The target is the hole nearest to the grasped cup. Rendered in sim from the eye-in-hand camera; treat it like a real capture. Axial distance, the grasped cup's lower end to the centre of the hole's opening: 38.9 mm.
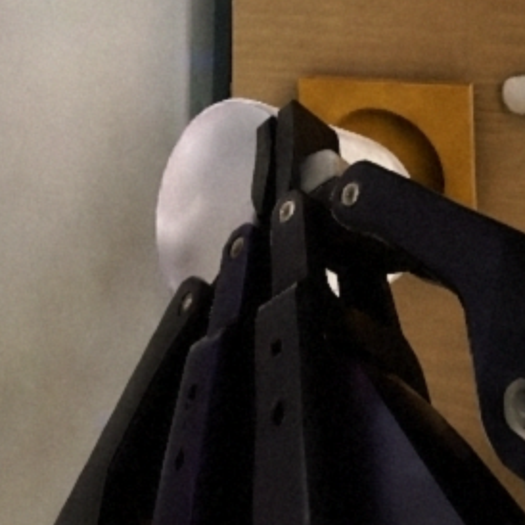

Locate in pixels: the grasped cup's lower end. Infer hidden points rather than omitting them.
(354, 208)
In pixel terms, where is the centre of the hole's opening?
(377, 171)
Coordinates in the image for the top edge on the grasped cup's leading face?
(364, 137)
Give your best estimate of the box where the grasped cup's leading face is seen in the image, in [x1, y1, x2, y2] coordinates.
[298, 137, 420, 289]
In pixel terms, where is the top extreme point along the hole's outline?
(377, 107)
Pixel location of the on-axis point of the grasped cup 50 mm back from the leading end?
(287, 207)
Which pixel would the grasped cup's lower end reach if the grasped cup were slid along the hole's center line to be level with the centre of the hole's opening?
(376, 182)
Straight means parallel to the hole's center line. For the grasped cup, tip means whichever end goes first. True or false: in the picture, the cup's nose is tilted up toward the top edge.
False
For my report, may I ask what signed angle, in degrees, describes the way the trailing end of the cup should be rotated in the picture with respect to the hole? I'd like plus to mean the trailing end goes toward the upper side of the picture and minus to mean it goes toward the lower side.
-17.2°
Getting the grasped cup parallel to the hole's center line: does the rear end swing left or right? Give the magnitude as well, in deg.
right, 13.5°
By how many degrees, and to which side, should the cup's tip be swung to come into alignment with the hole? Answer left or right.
13.5 degrees, left
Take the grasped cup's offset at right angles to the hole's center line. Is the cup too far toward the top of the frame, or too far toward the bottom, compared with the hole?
Too far toward the bottom
